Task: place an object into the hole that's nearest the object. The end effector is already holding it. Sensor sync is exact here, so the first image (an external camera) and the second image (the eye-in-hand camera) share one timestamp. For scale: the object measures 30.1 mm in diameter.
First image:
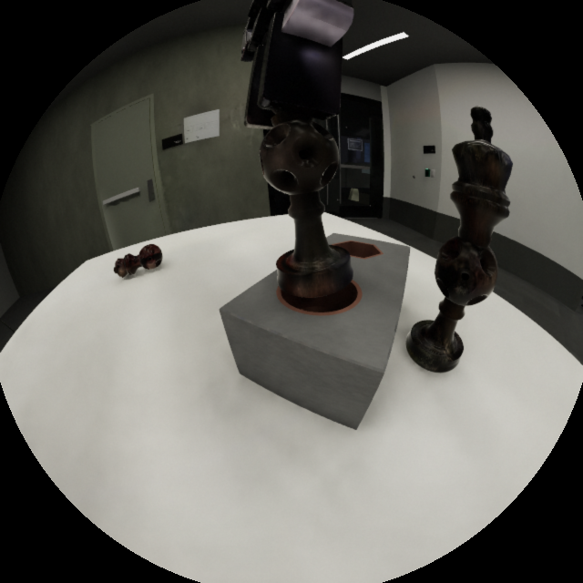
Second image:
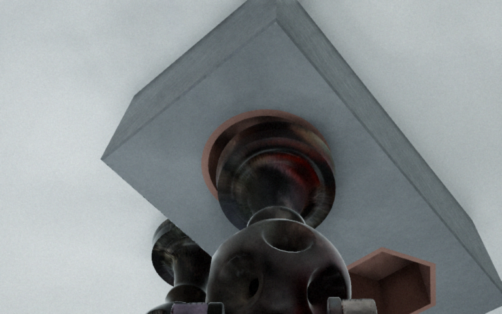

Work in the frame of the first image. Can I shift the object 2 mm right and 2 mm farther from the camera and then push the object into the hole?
Not yet. That move goes the wrong way. Tilt the object's tail end 7 deg right, pivoting on its leading end. Move the object 2 mm right and 2 mm closer to the camera. Then guide it straight in.
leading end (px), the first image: (315, 277)
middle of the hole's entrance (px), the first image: (319, 289)
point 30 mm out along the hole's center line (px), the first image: (320, 214)
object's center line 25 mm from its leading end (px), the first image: (307, 216)
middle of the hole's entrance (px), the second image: (266, 168)
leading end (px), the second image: (275, 175)
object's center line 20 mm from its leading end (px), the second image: (277, 216)
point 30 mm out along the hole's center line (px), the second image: (263, 244)
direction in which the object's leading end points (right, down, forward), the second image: [0.03, -0.42, 0.91]
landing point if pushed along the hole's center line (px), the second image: (275, 166)
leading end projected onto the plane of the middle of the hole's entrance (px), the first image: (315, 286)
